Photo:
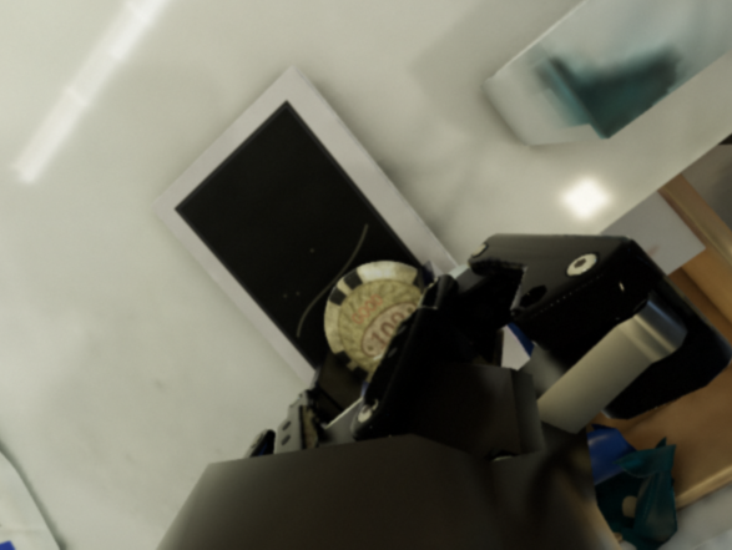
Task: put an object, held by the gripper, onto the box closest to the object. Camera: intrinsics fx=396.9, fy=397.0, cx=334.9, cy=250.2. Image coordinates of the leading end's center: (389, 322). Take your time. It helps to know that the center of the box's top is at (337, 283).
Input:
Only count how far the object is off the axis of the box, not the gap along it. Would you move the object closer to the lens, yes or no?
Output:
Yes
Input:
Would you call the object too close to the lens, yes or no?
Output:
No
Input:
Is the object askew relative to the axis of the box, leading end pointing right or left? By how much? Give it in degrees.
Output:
Left, 2°
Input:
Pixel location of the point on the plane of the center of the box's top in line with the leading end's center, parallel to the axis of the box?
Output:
(389, 313)
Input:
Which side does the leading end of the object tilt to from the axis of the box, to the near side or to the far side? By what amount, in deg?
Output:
Near side, 1°
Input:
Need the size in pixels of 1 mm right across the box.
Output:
2.1
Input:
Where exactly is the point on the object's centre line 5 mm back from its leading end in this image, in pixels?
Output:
(389, 327)
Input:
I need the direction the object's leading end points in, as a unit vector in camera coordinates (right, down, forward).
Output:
[0.10, -0.25, 0.96]
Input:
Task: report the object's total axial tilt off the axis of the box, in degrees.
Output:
3°
